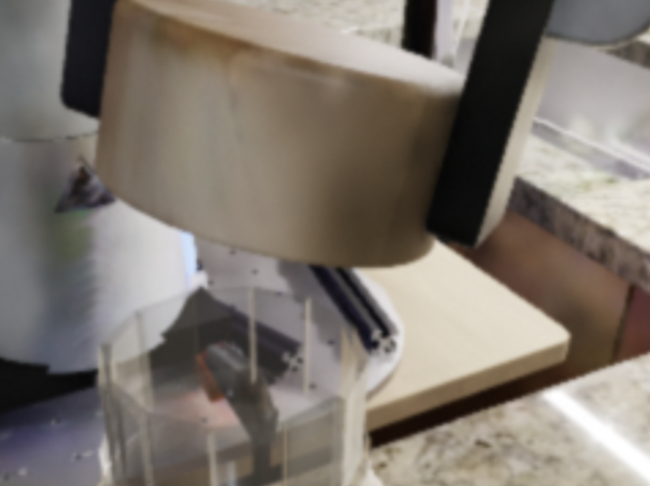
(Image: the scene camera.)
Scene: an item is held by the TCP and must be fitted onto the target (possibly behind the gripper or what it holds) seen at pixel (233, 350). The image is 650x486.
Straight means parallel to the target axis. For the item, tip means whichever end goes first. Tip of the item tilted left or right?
Left

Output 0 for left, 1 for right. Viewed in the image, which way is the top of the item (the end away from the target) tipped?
1

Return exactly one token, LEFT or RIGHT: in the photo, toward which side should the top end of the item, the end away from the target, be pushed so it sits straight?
LEFT

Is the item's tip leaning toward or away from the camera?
It's leaning toward the camera.

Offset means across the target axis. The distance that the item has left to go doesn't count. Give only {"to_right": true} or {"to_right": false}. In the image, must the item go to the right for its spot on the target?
{"to_right": false}
